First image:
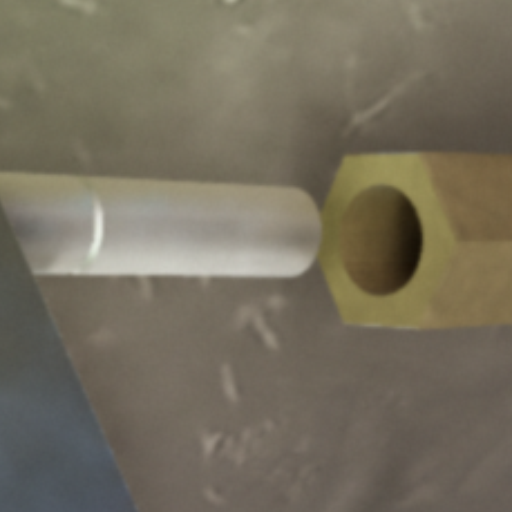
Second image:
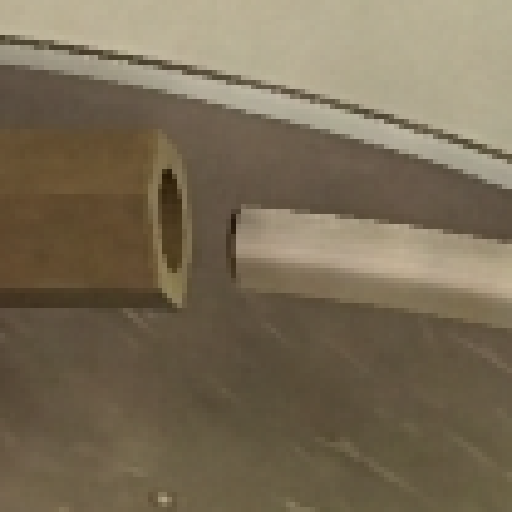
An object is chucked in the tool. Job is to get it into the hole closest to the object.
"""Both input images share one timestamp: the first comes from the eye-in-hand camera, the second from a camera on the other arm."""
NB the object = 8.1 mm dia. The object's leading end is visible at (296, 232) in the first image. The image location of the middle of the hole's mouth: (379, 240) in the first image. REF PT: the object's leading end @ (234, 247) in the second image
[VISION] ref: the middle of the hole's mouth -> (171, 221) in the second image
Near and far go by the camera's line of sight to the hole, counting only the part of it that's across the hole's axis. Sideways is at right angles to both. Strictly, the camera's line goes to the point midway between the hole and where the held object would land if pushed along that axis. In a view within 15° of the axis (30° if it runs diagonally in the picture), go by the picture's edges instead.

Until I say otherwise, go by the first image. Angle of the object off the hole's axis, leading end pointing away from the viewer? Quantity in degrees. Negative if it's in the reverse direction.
-1
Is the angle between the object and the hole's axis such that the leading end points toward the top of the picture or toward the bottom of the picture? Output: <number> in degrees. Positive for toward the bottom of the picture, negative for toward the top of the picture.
2
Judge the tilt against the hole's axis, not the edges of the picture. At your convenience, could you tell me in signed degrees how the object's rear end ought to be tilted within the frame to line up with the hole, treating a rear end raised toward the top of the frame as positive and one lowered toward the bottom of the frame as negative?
-2°
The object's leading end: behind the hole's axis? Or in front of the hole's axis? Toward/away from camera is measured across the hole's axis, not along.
Behind
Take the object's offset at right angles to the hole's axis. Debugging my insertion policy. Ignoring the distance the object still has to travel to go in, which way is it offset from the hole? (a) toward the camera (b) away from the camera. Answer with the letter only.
b
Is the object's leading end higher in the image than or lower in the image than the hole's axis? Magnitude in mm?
Higher, 1 mm
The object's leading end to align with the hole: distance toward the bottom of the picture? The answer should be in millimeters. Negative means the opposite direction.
1
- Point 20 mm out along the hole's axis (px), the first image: (211, 242)
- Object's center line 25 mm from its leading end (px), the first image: (71, 225)
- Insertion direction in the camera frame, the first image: [0.78, -0.03, 0.63]
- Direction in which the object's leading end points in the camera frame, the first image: [0.79, 0.00, 0.61]
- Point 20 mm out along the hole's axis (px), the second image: (411, 238)
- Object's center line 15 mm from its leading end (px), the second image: (406, 267)
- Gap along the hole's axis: 4 mm
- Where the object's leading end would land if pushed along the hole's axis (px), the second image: (186, 245)
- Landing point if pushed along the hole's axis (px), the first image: (329, 231)
